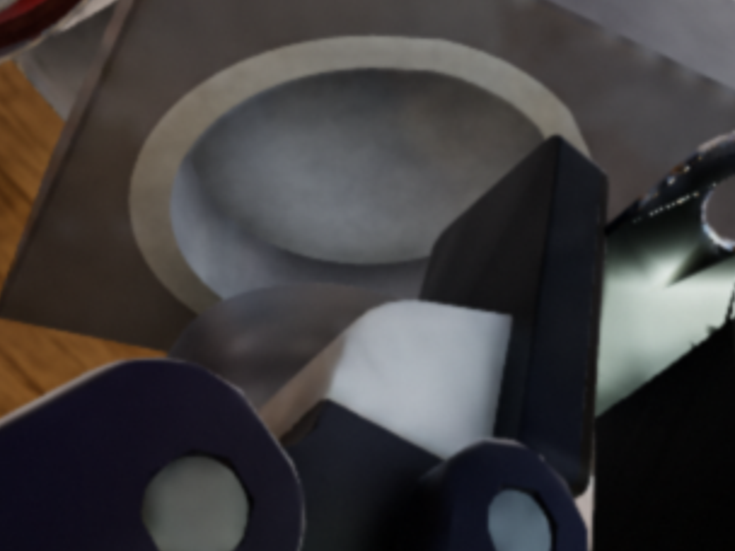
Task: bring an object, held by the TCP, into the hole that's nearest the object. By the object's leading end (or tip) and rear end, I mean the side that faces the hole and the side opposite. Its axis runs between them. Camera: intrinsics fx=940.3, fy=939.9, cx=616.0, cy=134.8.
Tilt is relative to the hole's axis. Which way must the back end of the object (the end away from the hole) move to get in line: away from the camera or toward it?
Away from the camera
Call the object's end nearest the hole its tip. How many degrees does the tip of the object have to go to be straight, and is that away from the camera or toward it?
3°, toward the camera
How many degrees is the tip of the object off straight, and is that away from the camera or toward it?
3°, away from the camera
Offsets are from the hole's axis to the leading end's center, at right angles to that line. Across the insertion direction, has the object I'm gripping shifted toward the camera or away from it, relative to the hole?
It has shifted away from the camera.
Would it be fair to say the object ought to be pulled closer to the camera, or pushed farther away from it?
pulled
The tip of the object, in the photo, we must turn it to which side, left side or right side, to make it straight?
left
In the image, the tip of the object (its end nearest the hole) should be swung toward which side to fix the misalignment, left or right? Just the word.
left
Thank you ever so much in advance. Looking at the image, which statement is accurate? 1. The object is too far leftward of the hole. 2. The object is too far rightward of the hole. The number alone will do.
1
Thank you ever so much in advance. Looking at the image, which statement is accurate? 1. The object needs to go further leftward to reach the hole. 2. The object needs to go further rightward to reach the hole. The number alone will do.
2
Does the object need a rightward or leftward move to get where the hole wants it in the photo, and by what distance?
Rightward, 4.8 mm
